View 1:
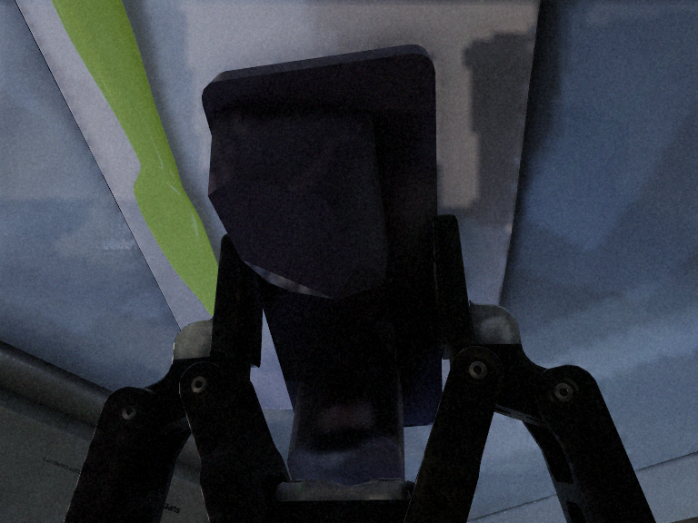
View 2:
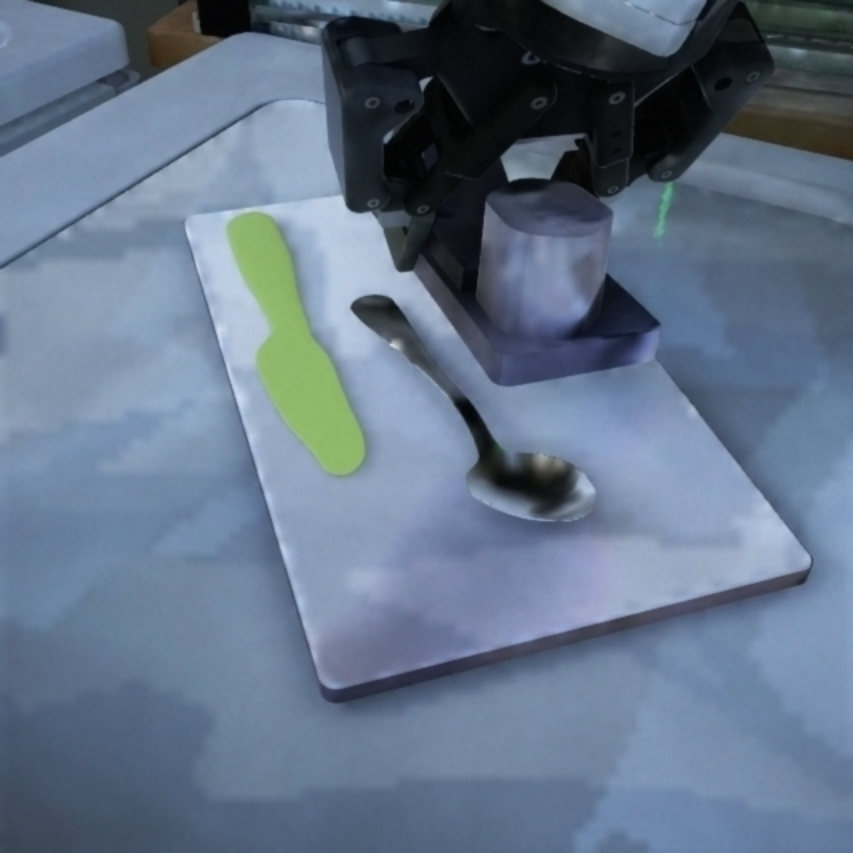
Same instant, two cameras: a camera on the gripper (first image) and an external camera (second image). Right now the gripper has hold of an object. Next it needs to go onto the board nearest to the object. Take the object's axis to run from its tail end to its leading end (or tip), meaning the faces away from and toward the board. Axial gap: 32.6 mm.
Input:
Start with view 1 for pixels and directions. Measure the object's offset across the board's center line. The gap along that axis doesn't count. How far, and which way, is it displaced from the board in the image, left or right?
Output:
19 mm right

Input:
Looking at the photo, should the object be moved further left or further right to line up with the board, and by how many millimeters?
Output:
Further left, 19 mm

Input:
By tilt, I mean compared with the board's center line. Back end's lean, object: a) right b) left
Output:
a

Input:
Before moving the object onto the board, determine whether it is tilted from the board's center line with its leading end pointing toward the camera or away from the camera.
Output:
Away

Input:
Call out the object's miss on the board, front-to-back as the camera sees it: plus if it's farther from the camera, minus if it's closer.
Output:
-5 mm

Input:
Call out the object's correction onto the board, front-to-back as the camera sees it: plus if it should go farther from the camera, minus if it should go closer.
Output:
+5 mm

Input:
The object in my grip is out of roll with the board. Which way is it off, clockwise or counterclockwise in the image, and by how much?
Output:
Counterclockwise, by 2°.

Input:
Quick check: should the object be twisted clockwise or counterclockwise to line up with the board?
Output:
clockwise
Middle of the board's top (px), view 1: (308, 222)
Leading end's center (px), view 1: (349, 279)
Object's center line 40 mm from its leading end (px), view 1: (343, 371)
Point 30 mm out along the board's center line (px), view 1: (294, 272)
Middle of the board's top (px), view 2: (440, 354)
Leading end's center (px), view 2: (495, 274)
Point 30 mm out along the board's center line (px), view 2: (442, 287)
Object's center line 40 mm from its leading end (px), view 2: (506, 168)
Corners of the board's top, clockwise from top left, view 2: (181, 215), (504, 171), (829, 563), (323, 689)
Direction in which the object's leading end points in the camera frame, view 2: [-0.06, 0.82, 0.57]
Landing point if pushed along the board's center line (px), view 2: (490, 347)
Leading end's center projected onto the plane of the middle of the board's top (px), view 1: (357, 223)

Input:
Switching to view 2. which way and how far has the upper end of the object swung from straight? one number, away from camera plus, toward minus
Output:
+5°

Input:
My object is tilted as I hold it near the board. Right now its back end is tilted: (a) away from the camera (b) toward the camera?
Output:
a

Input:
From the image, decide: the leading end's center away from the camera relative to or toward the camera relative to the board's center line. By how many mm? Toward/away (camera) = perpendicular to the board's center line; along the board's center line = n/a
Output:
Away, 6 mm

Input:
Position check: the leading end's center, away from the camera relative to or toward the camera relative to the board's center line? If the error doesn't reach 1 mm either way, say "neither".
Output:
Away
